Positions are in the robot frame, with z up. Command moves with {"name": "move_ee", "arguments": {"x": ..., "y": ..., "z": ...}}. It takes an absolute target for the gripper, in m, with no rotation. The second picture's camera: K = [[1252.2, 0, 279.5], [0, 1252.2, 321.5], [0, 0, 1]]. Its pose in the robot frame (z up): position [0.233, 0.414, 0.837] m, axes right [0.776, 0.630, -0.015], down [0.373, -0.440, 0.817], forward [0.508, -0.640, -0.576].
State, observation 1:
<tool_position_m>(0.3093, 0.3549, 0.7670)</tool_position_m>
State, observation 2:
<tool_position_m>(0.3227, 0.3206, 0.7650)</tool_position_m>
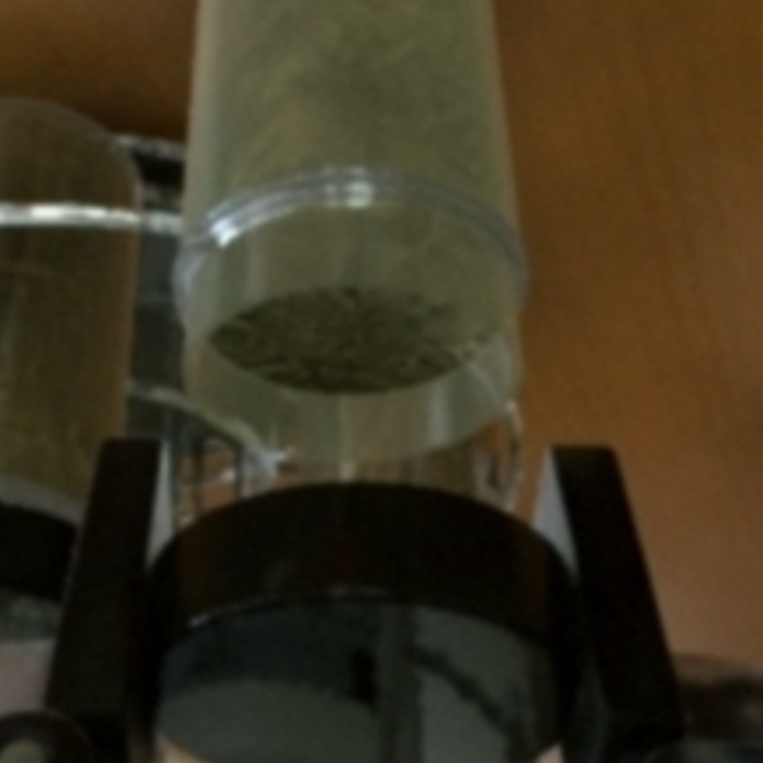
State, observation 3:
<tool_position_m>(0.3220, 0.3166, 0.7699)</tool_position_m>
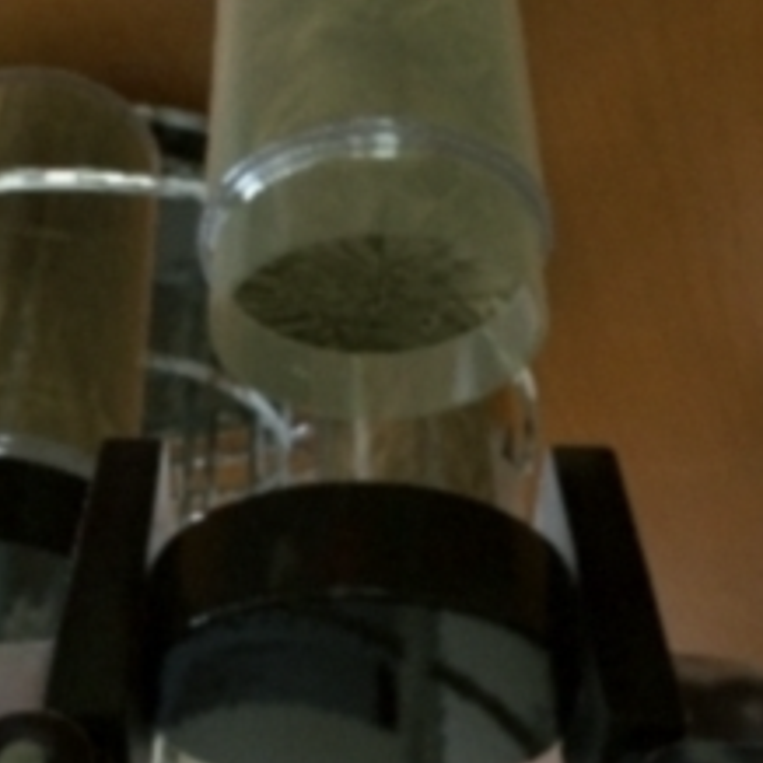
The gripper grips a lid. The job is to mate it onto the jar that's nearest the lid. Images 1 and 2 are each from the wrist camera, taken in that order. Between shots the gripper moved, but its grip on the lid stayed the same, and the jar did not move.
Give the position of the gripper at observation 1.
(0.3093, 0.3549, 0.7670)
